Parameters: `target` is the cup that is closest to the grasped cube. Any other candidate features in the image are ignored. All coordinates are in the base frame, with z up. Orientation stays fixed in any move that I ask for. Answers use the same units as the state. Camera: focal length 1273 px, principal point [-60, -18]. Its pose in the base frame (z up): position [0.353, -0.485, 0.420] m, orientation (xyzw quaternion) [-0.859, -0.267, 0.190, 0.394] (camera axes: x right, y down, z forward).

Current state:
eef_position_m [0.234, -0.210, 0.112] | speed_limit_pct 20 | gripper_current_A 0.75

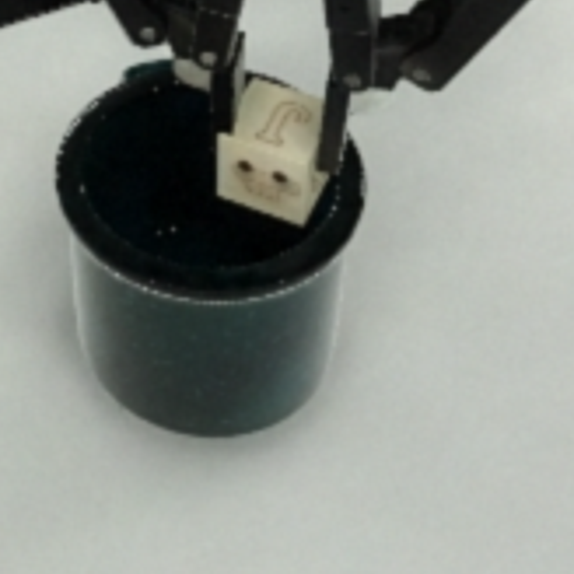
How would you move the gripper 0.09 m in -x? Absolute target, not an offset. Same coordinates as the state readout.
[0.144, -0.210, 0.112]
